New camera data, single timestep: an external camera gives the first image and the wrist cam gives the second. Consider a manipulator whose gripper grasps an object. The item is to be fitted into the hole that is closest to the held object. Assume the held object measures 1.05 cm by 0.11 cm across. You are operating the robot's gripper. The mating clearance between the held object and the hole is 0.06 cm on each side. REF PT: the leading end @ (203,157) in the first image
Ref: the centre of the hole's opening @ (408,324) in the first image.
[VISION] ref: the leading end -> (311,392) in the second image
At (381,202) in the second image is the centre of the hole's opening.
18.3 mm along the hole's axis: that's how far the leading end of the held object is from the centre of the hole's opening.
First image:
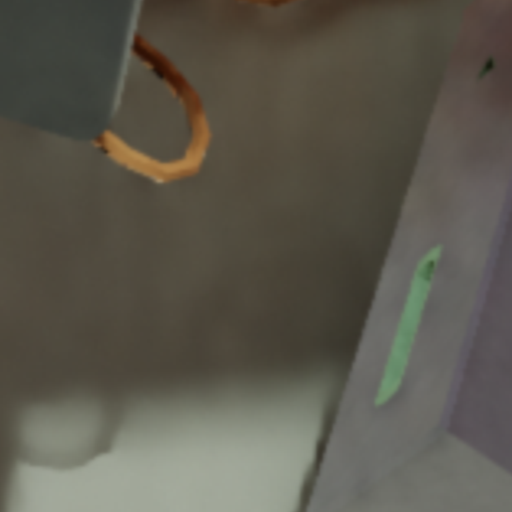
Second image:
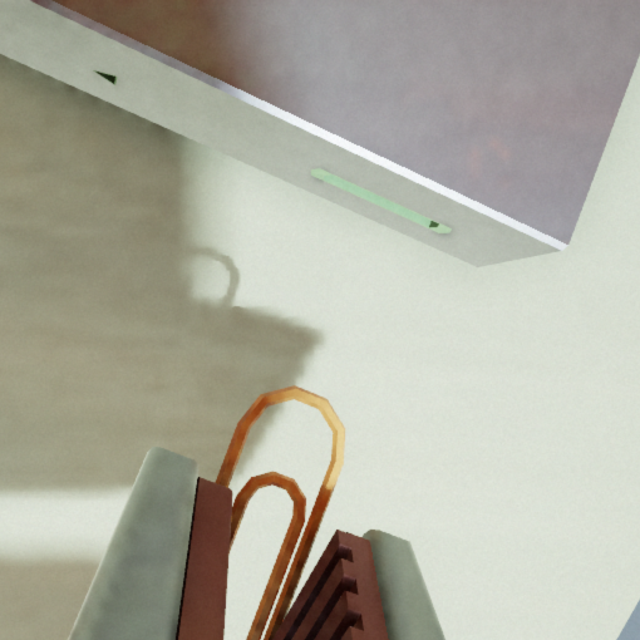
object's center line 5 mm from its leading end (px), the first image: (144,110)
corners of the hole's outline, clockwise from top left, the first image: (417,270), (437,255), (399,380), (379,395)
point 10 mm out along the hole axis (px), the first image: (290,244)
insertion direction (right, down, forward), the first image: [0.74, 0.52, 0.42]
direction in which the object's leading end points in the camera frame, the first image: [0.69, 0.58, 0.43]
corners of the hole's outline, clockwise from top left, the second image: (320,178), (328,173), (442,225), (432,229)
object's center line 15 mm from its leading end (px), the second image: (252,548)
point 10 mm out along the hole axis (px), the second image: (344,307)
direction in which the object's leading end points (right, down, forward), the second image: [0.35, -0.94, 0.01]
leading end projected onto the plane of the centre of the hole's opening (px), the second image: (381,196)
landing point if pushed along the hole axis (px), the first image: (423,307)

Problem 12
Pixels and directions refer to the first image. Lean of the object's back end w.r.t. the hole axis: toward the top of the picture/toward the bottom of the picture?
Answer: up

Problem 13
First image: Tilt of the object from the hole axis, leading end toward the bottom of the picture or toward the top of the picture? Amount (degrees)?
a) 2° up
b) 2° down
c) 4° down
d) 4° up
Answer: c

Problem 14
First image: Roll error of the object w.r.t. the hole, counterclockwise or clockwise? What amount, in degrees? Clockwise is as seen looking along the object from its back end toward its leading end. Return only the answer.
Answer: 4° counterclockwise

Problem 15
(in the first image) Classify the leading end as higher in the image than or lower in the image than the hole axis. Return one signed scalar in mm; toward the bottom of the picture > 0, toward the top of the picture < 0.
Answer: -1.5

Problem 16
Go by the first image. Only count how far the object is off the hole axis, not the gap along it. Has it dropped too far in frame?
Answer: No

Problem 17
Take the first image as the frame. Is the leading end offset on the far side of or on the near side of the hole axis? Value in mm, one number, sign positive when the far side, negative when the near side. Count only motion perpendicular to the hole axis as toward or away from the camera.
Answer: -0.6

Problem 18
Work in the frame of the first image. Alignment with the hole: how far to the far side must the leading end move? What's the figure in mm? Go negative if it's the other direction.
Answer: +0.6
